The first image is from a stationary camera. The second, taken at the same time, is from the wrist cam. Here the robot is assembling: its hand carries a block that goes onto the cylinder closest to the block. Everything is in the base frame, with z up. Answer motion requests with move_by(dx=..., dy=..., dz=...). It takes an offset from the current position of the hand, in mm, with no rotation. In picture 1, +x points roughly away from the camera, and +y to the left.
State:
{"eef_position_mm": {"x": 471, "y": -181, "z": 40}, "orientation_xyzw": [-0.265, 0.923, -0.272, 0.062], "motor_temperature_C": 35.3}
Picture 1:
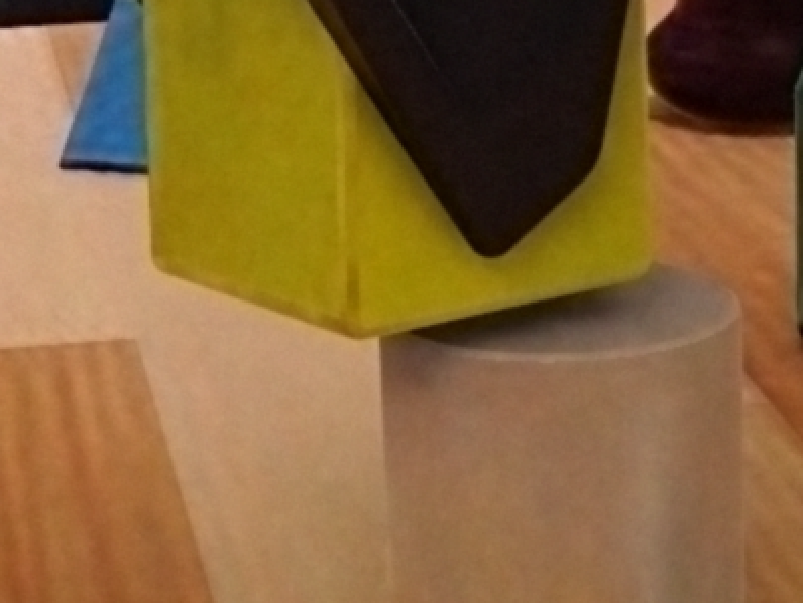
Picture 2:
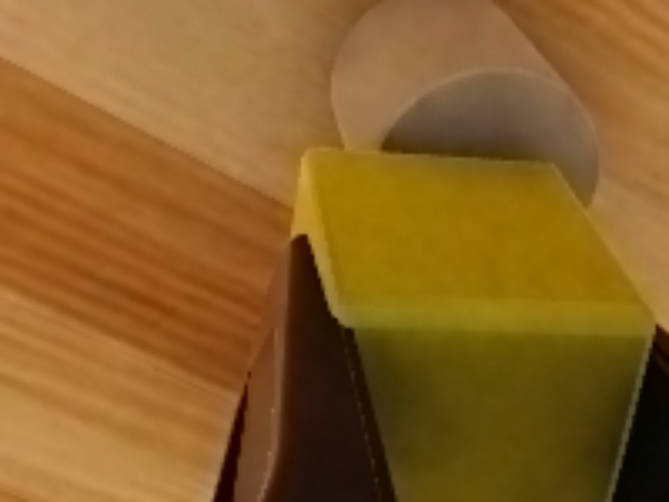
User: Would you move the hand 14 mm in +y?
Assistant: move_by(dx=0, dy=14, dz=0)
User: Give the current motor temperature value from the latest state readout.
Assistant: 35.3 C
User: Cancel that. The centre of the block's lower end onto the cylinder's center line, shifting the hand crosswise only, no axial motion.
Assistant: move_by(dx=0, dy=-13, dz=0)
